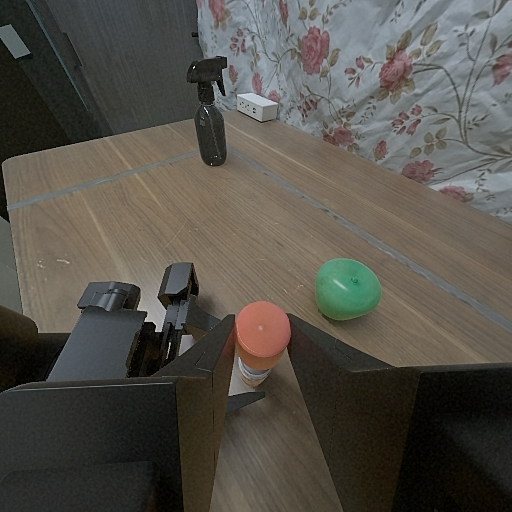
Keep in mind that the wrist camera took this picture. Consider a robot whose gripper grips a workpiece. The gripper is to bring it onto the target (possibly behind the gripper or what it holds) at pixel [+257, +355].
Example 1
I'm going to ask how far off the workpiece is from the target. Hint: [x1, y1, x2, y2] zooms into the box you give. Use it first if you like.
[220, 290, 320, 390]
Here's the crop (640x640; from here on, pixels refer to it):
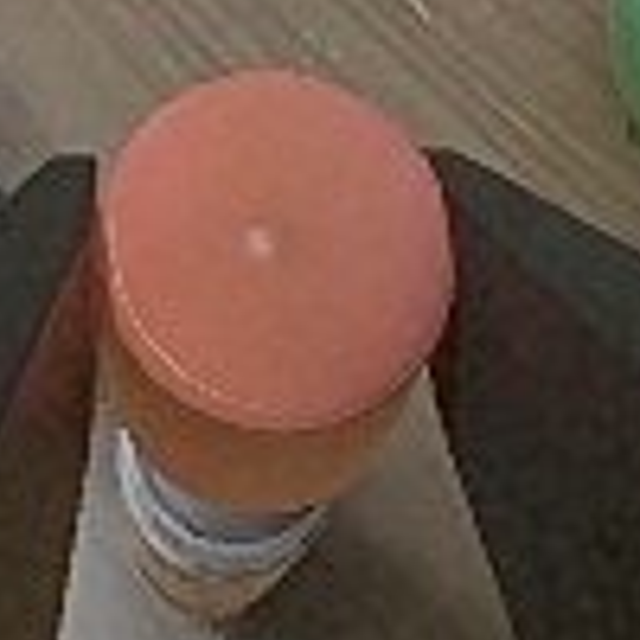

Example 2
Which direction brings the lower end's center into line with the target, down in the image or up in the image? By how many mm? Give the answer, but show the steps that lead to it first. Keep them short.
Lower end at (255, 338), target at (238, 421)
Gap along the axis ≈ 30.1 mm
Pushed straight on, it lands at (238, 403)
Its miss has a component of 17.5 px up in the image
Scale that way ≈ 10.24 px/mm
Offset = 17.5 / 10.24 = 1.7 mm
=> Down, 1.7 mm

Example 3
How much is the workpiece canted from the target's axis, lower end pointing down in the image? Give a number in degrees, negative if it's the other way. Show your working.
Lower end at (255, 338)
20 mm back along its center line: (272, 254)
If it were straight, that would be at (271, 276)
The difference has a component of 22.6 px up in the image
At about 13.58 px/mm, that's 22.6 / 13.58 = 1.7 mm
Its top leans asin(1.7 / 20) = 5° that way, so its lower end points down in the image
=> 5

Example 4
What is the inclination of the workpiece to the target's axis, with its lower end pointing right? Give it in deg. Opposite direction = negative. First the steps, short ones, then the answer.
Lower end at (255, 338)
20 mm back along its center line: (272, 254)
If it were straight, that would be at (271, 276)
The difference has a component of 1.5 px right
At about 13.06 px/mm, that's 1.5 / 13.06 = 0.1 mm
Its top leans asin(0.1 / 20) = 0° that way
=> 0

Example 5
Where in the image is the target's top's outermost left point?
(123, 420)

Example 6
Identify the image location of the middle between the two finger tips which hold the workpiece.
(226, 213)

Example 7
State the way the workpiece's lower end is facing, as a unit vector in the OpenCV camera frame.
[-0.05, 0.67, 0.74]

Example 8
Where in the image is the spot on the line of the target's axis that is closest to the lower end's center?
(255, 359)
